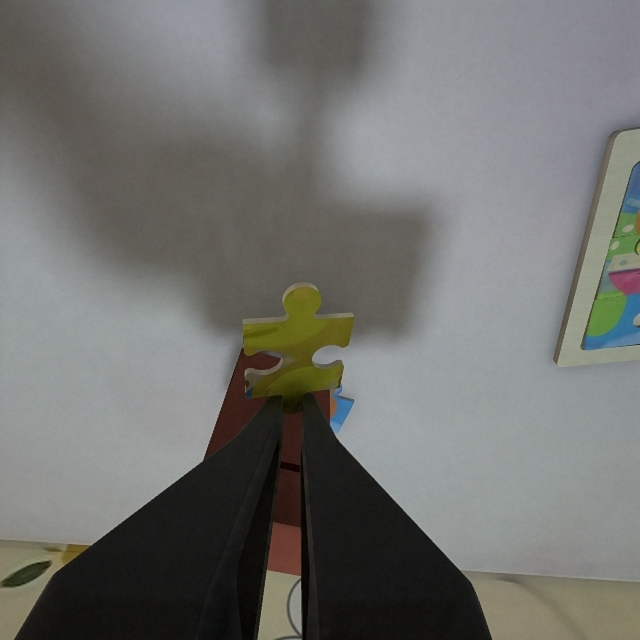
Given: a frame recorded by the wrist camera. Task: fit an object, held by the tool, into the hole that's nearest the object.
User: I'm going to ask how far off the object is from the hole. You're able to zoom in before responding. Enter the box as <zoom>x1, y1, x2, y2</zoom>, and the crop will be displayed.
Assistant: <zoom>70, 230, 420, 580</zoom>
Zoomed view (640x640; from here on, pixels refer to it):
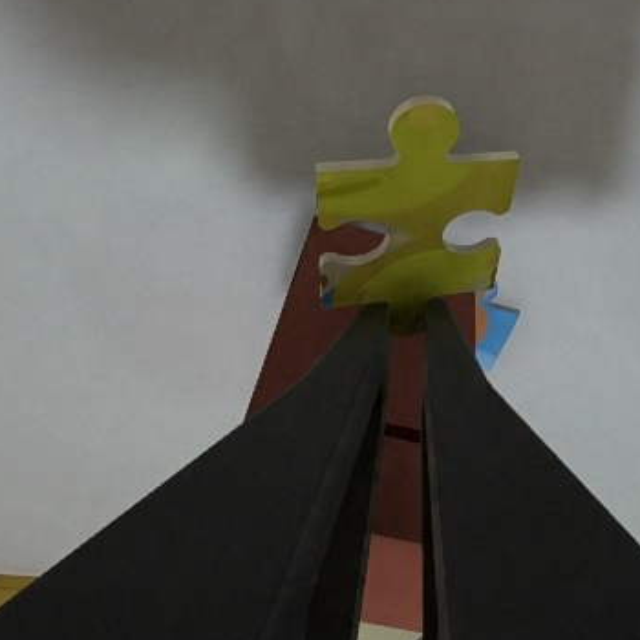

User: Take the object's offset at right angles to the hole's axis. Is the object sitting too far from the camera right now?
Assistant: No

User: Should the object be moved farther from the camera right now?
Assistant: Yes

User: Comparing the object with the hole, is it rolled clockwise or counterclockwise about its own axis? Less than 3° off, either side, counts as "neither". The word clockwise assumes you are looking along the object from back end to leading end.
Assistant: counterclockwise

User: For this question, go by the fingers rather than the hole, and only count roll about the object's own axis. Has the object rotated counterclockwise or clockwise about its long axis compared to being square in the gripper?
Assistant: counterclockwise

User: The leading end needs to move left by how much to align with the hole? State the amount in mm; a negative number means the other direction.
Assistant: -1.5

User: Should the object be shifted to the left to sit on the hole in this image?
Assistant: No

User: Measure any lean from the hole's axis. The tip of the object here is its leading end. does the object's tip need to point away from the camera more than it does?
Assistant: no
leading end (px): [405, 331]
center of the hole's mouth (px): [373, 426]
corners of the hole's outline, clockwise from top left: [304, 403], [442, 435], [442, 448], [301, 417]
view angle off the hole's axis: 36.5°

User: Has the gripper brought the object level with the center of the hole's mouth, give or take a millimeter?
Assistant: no
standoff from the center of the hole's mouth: 33.3 mm
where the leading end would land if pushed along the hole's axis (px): [360, 439]
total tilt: 14.1°
